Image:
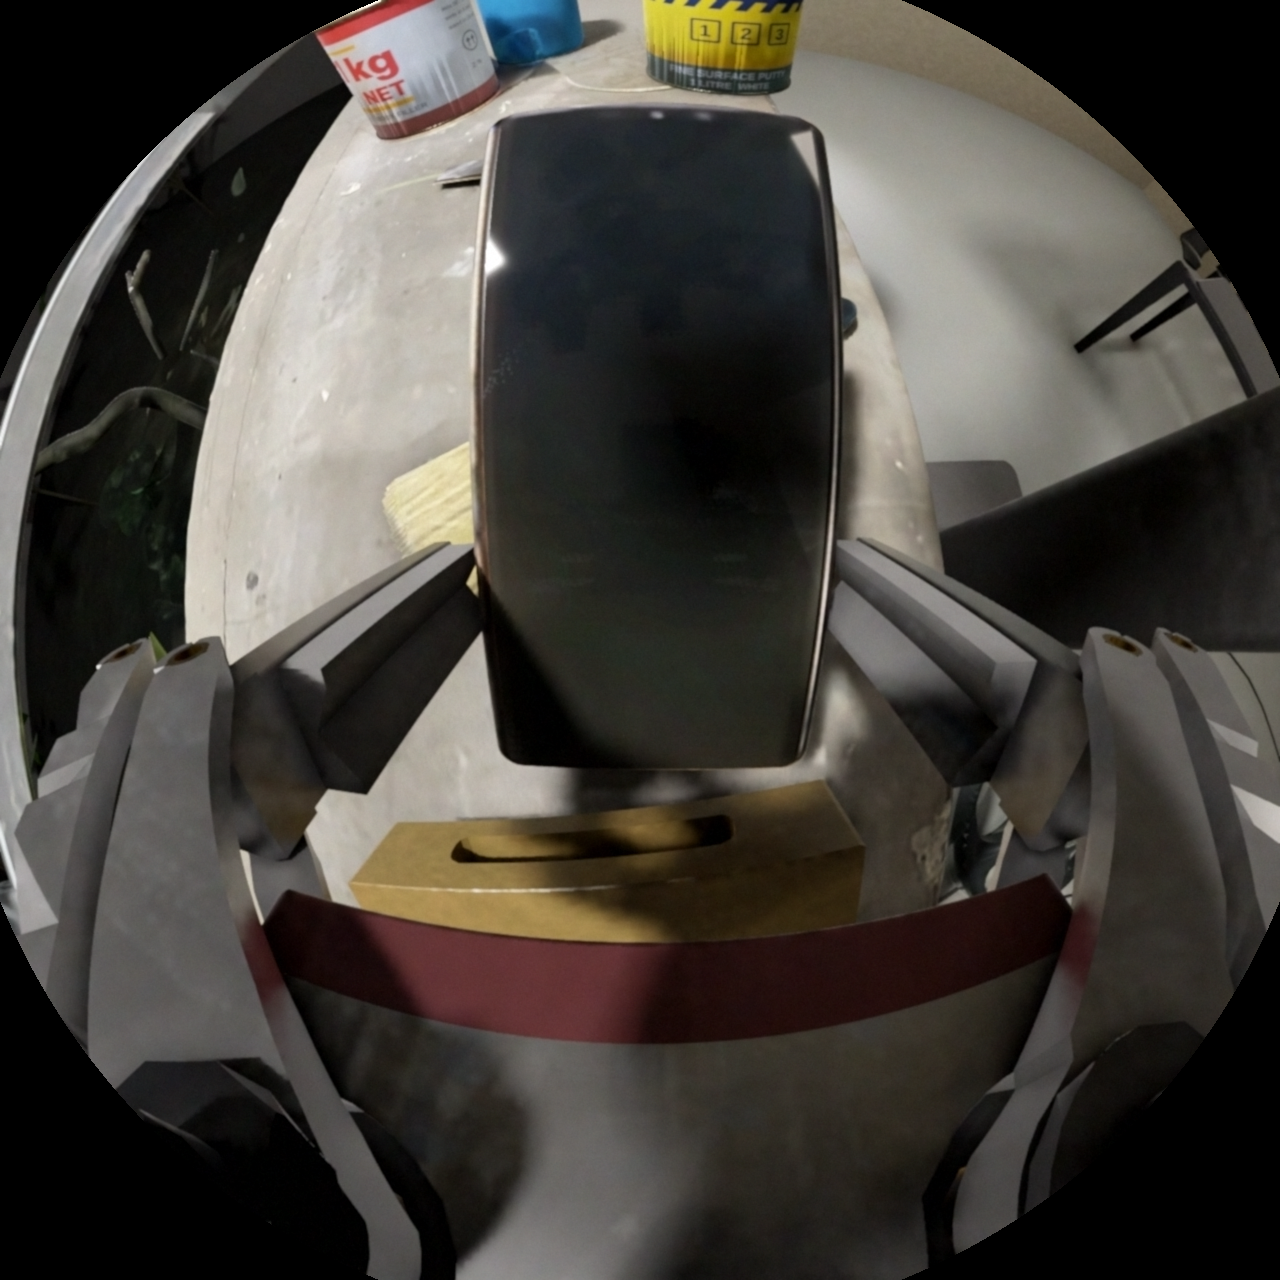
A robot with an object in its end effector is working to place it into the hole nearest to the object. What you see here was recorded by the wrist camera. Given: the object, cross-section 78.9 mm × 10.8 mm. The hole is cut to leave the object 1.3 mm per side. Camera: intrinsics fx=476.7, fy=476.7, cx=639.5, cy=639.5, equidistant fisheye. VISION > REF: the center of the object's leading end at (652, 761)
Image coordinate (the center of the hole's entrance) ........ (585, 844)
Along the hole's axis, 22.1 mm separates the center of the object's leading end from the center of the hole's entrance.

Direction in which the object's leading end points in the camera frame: [0.00, 0.94, 0.35]
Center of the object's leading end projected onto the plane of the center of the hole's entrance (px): (664, 830)
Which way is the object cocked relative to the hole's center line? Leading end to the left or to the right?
Left
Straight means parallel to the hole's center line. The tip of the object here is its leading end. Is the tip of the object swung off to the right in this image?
No.
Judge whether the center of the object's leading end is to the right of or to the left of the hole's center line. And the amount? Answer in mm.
Right, 22.0 mm
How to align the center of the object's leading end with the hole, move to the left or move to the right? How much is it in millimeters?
Left, 22.0 mm
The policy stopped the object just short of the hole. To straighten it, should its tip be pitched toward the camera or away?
Its tip should be pitched toward the camera.
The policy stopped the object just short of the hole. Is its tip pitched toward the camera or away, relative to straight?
Its tip is pitched away from the camera.
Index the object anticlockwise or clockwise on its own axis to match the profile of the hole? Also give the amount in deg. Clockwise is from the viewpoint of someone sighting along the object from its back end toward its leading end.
Anticlockwise, 0.1 deg
